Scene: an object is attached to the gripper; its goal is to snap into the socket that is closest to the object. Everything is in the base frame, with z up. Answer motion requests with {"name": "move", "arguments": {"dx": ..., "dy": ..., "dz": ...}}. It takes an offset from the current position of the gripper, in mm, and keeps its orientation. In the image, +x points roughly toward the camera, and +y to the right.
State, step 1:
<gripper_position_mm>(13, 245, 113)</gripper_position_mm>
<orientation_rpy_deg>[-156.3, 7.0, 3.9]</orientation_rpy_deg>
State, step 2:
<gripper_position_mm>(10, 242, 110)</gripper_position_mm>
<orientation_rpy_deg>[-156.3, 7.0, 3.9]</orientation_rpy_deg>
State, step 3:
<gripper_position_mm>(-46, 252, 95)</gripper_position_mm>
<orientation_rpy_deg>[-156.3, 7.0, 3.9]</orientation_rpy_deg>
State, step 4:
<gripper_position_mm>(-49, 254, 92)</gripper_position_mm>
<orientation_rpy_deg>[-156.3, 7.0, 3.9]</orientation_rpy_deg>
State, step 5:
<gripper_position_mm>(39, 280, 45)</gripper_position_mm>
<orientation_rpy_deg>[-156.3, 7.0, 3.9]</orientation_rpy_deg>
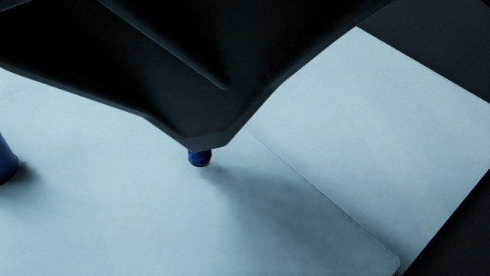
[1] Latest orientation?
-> [-156.3, 7.0, 3.9]
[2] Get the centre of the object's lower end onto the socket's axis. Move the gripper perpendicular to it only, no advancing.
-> {"name": "move", "arguments": {"dx": -4, "dy": 0, "dz": 0}}
